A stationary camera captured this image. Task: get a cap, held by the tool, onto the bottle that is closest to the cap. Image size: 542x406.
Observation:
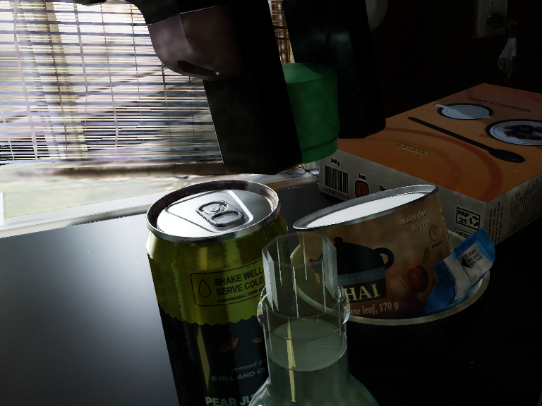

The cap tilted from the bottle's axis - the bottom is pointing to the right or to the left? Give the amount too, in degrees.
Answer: left, 1 deg

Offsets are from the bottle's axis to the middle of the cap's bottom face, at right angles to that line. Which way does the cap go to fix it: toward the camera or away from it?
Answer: Toward the camera, 6.0 mm.

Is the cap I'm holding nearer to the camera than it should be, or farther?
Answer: It's farther than it should be.
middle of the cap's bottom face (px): (291, 147)
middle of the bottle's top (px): (298, 248)
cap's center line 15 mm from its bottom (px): (287, 91)
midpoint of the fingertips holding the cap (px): (307, 151)
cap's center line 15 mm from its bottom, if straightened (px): (286, 91)
